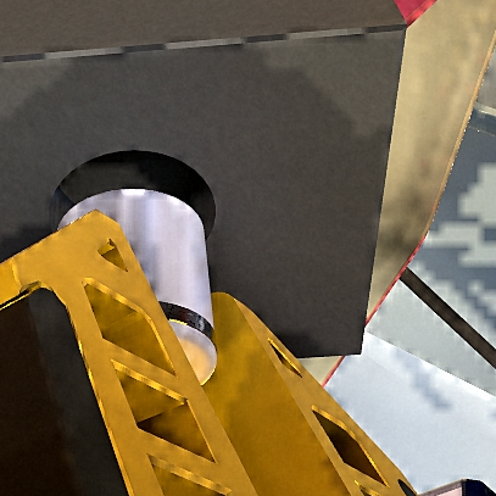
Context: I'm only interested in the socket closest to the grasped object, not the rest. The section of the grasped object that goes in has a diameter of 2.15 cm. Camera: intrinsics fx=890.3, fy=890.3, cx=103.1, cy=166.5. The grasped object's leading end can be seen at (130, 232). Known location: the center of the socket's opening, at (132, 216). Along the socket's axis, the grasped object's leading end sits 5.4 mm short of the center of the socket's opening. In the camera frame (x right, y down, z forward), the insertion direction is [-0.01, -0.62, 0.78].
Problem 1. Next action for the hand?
Swing the grasped object's rear end 11° toward the viewer, pivoting on its leading end. Shift the grasped object 1.7 mm away from the viewer. Then guide it straight in.
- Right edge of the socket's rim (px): (215, 212)
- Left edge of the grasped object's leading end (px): (57, 235)
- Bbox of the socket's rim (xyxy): [49, 150, 215, 275]
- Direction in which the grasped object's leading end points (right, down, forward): [-0.01, -0.76, 0.65]
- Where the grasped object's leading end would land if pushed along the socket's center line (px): (129, 208)
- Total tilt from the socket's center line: 11°
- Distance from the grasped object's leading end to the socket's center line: 1.8 mm
